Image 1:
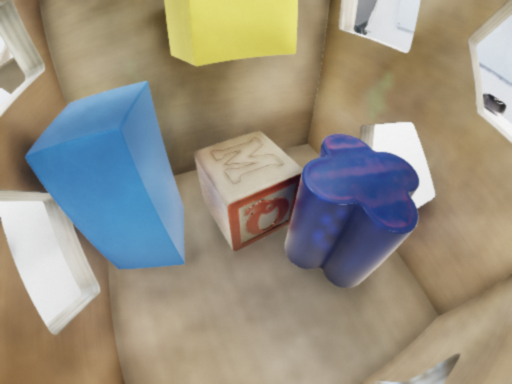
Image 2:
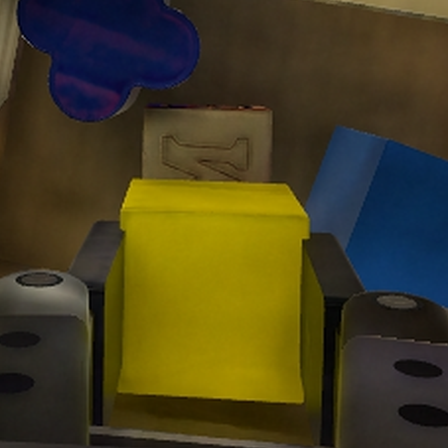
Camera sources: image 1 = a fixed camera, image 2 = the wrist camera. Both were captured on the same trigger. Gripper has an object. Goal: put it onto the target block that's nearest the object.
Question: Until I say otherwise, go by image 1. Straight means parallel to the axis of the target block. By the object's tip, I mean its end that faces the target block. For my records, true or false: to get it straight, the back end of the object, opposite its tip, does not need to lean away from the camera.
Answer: True
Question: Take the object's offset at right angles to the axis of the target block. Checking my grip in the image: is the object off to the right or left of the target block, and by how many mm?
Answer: Left, 5 mm
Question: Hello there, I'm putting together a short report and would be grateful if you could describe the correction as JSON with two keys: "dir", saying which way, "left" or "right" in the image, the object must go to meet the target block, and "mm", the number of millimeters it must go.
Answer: {"dir": "right", "mm": 5}
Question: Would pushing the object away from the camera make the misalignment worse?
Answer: Yes
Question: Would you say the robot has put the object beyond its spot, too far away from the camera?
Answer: Yes
